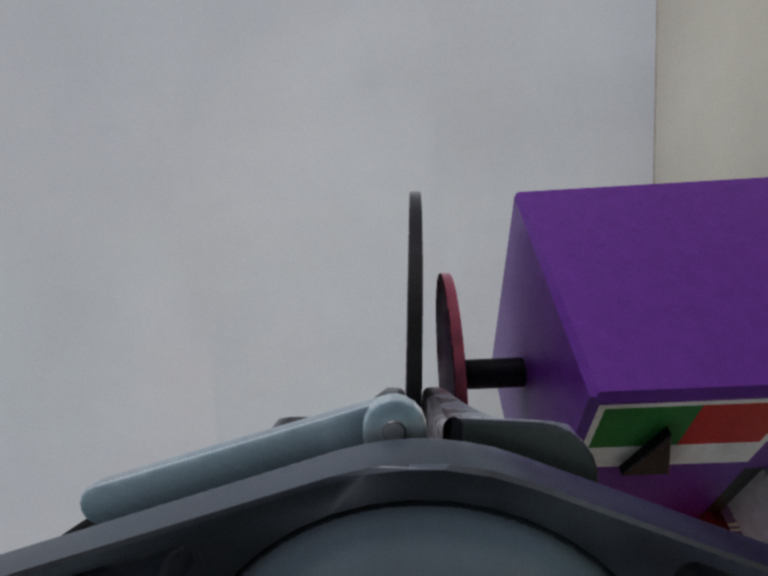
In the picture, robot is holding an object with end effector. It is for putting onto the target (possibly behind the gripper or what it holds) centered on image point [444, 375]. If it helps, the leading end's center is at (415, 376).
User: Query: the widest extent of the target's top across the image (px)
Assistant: 214 px

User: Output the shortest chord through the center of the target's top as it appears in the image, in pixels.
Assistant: 16 px

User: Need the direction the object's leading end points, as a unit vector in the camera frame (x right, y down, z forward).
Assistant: [1.00, 0.02, -0.05]

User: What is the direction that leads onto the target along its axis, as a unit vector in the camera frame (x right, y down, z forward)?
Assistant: [1.00, -0.05, -0.04]

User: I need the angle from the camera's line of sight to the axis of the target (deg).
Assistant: 86 degrees

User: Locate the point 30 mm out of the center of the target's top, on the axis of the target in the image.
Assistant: (371, 378)

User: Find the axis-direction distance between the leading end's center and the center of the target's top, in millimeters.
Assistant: 11.9 mm

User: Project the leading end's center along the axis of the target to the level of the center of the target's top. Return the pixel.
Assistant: (444, 375)

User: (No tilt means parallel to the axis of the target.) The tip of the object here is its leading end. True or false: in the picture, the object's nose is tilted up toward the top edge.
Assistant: False

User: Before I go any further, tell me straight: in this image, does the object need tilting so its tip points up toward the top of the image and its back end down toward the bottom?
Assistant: Yes

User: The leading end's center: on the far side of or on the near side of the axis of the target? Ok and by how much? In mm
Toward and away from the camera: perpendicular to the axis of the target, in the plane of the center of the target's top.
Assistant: Can't tell exactly from this view: probably between 3.0 mm to the near side and 20.0 mm to the far side. I'd look again from closer, or from another side.

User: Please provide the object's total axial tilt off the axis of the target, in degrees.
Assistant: 4 degrees
